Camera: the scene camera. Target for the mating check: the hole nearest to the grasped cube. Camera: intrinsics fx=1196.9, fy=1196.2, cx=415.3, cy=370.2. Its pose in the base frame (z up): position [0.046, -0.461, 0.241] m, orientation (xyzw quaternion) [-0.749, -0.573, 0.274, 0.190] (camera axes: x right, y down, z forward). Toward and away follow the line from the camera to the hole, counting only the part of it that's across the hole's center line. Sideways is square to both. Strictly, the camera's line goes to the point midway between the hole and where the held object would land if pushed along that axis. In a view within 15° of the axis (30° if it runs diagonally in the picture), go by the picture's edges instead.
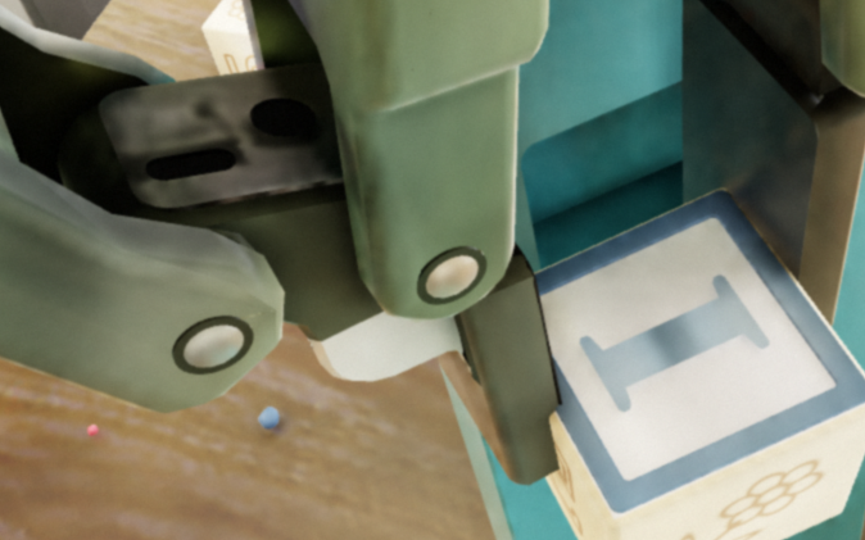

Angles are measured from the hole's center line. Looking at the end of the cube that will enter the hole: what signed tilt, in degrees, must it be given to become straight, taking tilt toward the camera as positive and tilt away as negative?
-9°
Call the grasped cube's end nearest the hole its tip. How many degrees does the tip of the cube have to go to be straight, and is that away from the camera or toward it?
9°, away from the camera
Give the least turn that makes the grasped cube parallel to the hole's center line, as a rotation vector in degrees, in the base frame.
[1, -9, -2]
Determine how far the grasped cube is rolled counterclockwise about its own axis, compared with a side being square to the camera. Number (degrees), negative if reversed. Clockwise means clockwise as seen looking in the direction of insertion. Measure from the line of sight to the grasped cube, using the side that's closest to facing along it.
-13
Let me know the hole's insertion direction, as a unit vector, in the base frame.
[-0.99, -0.11, 0.00]
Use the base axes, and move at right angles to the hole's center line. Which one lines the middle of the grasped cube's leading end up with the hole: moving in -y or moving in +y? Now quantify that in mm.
+y, 11.1 mm
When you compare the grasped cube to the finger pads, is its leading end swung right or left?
Right
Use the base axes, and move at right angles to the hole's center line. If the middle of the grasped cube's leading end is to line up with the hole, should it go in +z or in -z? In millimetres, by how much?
+z, 0.8 mm
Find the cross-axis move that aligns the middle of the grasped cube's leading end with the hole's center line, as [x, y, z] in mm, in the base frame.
[-1.3, 11.1, 0.8]
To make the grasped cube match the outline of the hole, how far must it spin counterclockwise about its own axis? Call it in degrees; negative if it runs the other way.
-1
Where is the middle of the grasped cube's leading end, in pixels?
(608,305)
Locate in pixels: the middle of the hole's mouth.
(648,195)
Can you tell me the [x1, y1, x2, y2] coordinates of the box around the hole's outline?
[516, 46, 764, 322]
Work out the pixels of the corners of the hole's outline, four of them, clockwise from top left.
(516,142), (764,46), (759,239), (551,322)
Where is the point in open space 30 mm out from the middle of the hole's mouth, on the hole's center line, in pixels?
(768,371)
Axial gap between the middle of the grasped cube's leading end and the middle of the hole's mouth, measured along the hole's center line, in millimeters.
13.2 mm
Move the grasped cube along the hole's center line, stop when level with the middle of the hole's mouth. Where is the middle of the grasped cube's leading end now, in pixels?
(564,232)
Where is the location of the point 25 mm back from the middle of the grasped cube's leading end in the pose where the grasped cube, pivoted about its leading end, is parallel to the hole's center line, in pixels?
(706,472)
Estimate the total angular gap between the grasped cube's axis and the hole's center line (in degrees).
9 deg
